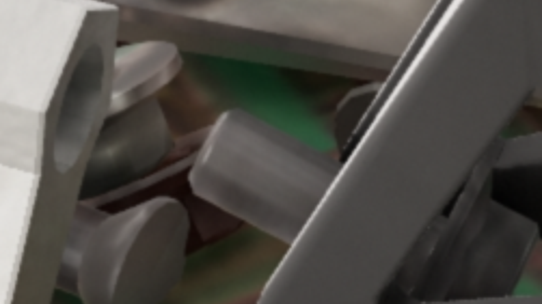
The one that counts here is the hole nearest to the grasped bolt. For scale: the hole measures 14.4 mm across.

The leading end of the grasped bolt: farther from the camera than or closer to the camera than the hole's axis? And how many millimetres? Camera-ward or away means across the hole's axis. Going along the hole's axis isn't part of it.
farther, 7.2 mm

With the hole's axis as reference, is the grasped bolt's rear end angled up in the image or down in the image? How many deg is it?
down, 12°

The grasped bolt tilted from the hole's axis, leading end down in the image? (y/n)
no

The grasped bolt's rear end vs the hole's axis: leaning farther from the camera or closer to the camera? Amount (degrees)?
farther, 9°

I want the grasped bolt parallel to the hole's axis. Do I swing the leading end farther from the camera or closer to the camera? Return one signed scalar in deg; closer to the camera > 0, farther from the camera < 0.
-9

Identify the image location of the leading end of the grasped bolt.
(205, 145)

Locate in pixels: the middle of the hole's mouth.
(79, 108)

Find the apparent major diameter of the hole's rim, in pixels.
136 px

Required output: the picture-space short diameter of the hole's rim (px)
35 px

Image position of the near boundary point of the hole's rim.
(61, 103)

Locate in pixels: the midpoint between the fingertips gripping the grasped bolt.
(339, 275)

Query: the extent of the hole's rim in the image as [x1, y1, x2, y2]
[54, 42, 103, 173]

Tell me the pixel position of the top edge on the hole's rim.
(97, 42)

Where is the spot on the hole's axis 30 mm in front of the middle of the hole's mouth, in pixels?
(348, 182)

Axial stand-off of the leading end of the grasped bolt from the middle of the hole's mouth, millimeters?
12.7 mm

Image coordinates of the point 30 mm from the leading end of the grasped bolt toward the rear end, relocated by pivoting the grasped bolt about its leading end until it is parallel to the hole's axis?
(474, 219)

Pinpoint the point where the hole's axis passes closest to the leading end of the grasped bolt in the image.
(191, 139)

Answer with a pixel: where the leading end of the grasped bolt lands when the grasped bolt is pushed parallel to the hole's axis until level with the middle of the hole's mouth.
(95, 115)
